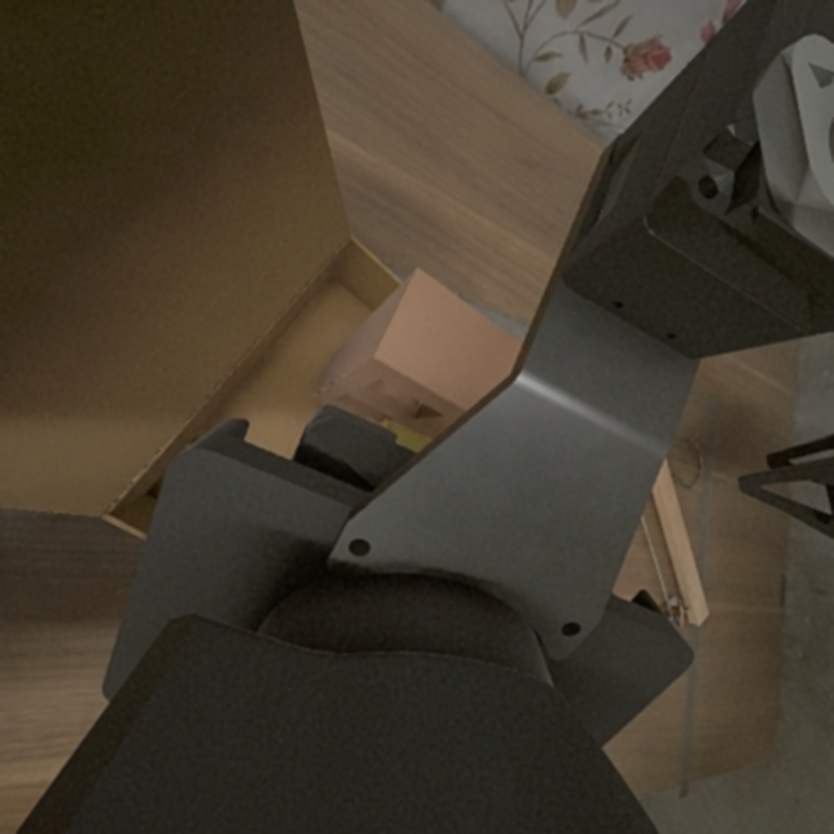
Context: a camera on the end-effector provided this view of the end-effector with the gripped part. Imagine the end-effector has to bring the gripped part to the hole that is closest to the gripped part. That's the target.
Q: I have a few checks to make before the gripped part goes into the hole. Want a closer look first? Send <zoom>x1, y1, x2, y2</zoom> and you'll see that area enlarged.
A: <zoom>360, 320, 590, 550</zoom>
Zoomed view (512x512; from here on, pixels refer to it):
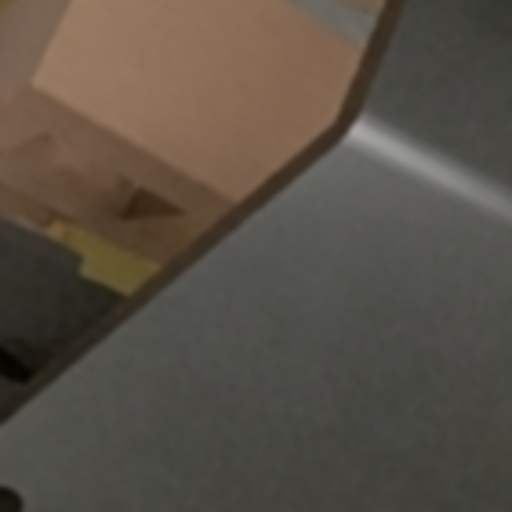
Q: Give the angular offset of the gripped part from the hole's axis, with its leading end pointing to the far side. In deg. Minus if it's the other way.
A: -10.8
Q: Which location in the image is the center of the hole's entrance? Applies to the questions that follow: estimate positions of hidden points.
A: (88, 181)
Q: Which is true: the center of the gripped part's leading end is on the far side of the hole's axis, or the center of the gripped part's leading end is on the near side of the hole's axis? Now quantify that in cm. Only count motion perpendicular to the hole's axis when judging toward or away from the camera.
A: Can't tell exactly from this view: somewhere between 1.40 cm to the near side and 0.00 cm. A closer look or another angle would help.
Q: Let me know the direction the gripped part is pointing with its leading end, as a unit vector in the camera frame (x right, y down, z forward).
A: [0.42, -0.91, 0.03]
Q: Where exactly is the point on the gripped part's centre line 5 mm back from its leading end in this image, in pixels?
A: (116, 274)
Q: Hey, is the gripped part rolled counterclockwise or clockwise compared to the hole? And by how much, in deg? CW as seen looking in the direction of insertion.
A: Counterclockwise, 11.4°
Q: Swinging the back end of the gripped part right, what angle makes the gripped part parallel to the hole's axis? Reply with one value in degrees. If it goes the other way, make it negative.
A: +0.6
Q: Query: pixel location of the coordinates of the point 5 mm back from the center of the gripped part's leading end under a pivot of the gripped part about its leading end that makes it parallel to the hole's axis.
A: (117, 274)
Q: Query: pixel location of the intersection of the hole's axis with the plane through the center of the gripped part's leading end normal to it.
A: (66, 228)
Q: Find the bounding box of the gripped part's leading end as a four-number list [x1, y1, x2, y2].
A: [54, 218, 211, 291]
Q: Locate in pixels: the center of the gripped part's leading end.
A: (127, 252)
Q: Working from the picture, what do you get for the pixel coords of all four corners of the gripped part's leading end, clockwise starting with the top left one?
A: (54, 218), (175, 273), (211, 291), (67, 225)
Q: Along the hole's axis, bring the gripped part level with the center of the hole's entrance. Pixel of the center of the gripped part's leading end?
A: (148, 203)
